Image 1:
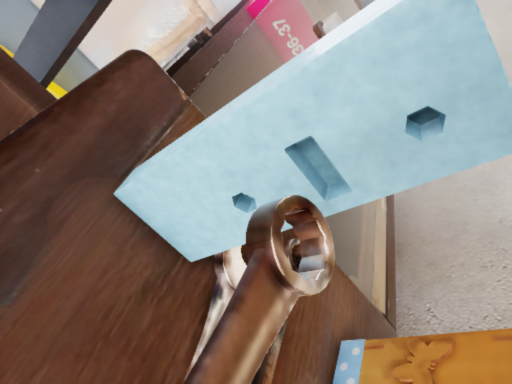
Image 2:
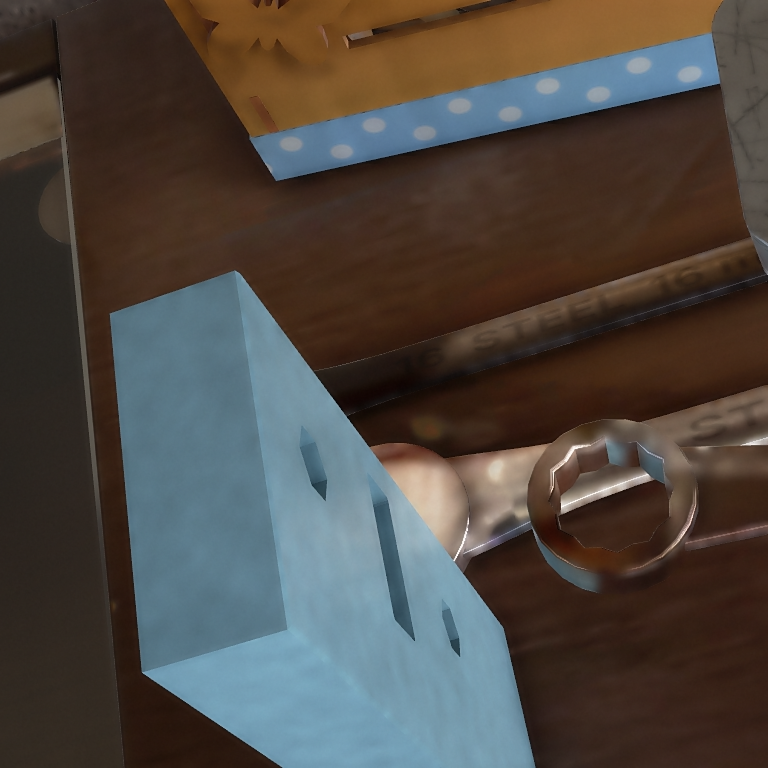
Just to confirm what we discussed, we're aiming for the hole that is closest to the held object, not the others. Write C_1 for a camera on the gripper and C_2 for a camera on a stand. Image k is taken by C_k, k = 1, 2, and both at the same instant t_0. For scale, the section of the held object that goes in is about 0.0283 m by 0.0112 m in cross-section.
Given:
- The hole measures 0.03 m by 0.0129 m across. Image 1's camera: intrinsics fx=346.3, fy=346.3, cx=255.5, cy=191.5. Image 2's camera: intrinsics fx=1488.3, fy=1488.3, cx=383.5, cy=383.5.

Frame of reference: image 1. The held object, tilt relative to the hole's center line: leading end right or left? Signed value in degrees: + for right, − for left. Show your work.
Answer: Leading end at (308, 215)
50 mm back along its center line: (237, 346)
If it were straight, that would be at (272, 365)
The difference has a component of 37.8 px left
At about 4.3 px/mm, that's 37.8 / 4.3 = 8.8 mm
Its tail end leans asin(8.8 / 50) = 10° that way, so its leading end points right
Final answer: 10
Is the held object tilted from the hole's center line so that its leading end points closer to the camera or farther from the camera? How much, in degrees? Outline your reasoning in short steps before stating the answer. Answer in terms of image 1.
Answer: If it were straight, the held object would be seen about 46° from end-on
It's seen about 44° from end-on
Its tail end leans 46 - 44 = 2° closer to the camera, so its leading end points farther from the camera
Final answer: Farther, 2°
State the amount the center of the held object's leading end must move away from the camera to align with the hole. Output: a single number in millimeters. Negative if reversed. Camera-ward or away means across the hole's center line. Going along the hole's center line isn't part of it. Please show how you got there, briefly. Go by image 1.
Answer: Image 1: leading end at (308, 215), hole at (318, 170)
Image 2: leading end at (529, 515), hole at (390, 555)
Let g be the gap along the axis, d the offset away from image 1's camera, and s the offset to the right in image 1
s ≈ 0.4 mm
In image 1 it looks 15.4 mm out along the axis: 0.62 g + 0.78 d = 15.4
In image 2 it looks 25.9 mm out along the axis: 0.98 g + 0.19 d - 0.07 s = 25.9
Solving: g = 26.8 mm, d = -1.5 mm
Final answer: 1.5
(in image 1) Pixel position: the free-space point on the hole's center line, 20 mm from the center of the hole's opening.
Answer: (310, 204)
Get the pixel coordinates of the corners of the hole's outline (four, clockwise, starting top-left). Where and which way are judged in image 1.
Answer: (283, 149), (310, 135), (352, 191), (325, 201)
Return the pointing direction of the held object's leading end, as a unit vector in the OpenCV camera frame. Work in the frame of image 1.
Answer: [0.44, -0.57, 0.70]
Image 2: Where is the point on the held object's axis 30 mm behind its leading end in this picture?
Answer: (699, 496)
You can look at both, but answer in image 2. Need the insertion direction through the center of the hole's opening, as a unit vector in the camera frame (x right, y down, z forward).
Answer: [-0.94, 0.30, 0.18]
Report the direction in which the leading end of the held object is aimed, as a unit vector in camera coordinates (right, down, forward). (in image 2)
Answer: [-0.98, 0.13, 0.17]
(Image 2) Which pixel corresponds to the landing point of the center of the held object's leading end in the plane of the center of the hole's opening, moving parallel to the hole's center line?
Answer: (389, 557)
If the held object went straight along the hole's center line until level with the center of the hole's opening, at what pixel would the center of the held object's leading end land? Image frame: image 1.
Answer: (320, 167)
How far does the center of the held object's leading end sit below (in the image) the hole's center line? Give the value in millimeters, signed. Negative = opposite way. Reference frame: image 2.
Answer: 0.2
